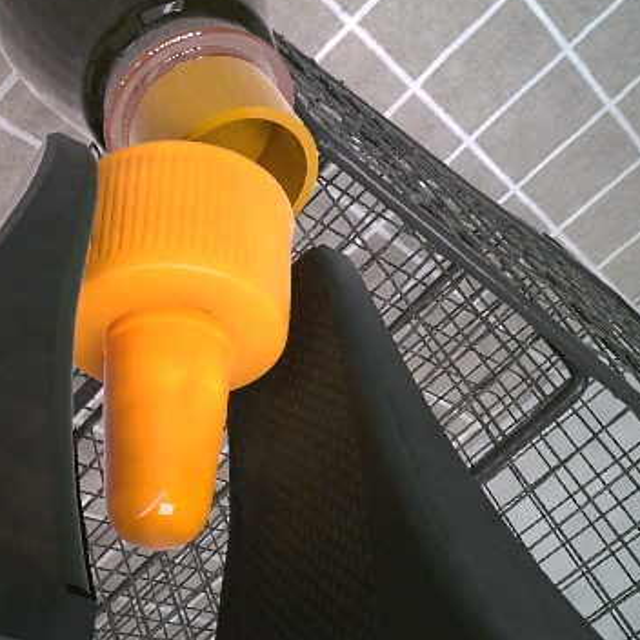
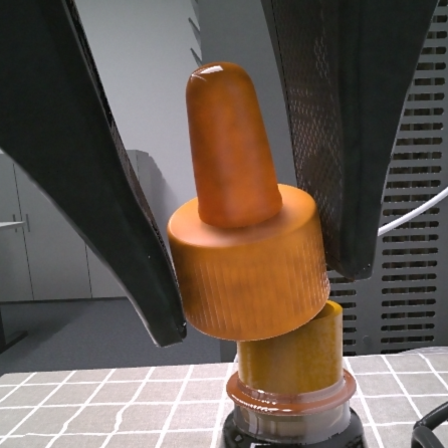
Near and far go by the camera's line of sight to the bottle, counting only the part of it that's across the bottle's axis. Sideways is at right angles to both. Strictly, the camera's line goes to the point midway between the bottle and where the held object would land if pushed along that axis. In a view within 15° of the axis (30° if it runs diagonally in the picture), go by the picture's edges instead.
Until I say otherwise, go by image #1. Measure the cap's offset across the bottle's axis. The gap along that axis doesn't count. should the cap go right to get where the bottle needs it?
yes
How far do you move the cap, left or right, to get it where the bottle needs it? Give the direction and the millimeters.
10 mm right
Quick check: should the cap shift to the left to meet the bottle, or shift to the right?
It should shift to the right.
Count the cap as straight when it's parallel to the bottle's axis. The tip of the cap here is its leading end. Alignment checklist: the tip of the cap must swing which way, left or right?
left
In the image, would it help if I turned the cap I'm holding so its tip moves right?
No
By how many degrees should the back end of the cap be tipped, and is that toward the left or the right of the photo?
21°, toward the right.
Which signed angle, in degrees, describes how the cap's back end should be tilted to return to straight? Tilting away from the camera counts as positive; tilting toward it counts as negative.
-3°
